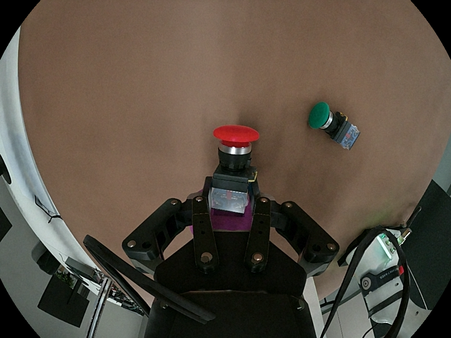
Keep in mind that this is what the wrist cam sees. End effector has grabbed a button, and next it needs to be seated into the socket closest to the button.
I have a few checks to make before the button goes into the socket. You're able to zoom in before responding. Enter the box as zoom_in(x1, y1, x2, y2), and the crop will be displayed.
zoom_in(130, 90, 320, 280)
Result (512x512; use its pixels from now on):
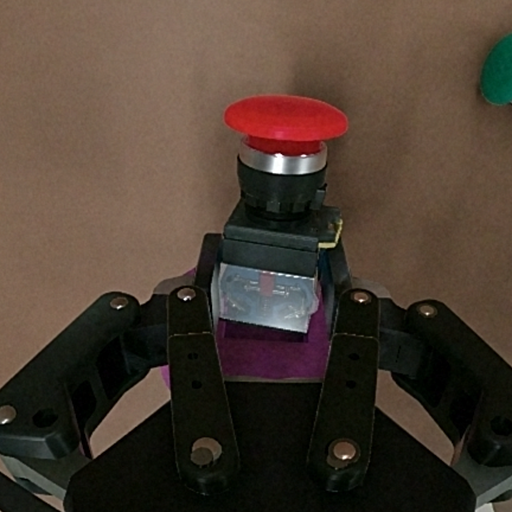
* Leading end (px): (269, 308)
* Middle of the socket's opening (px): (266, 317)
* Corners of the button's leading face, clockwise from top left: (237, 281), (313, 294), (305, 338), (219, 323)
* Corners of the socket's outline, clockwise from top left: (227, 293), (305, 298), (308, 343), (221, 337)
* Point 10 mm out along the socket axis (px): (267, 301)
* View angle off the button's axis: 52°
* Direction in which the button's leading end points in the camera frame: [-0.06, 0.89, 0.44]
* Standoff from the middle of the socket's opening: 30.0 mm
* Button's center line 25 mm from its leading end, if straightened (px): (274, 256)
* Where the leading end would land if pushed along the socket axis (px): (263, 359)
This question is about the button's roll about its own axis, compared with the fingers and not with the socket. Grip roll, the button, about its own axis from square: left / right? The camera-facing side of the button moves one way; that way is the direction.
Left
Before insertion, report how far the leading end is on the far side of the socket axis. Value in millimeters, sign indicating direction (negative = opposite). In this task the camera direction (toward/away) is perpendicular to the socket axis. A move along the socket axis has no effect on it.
-26.5
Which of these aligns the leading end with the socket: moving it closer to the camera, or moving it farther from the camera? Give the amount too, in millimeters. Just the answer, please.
26.5 mm farther
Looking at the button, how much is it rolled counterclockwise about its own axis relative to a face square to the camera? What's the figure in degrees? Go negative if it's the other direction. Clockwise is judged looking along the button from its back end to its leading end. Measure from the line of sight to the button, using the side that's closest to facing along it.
-7
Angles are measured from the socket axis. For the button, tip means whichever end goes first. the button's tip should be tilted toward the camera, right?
no
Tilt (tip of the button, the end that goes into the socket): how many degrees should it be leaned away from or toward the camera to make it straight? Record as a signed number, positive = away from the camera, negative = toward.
4°
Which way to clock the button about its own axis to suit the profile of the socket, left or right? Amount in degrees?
10° right
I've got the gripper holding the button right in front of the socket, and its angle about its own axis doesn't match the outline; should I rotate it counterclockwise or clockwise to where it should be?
Rotate it 10° counterclockwise.
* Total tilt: 4°
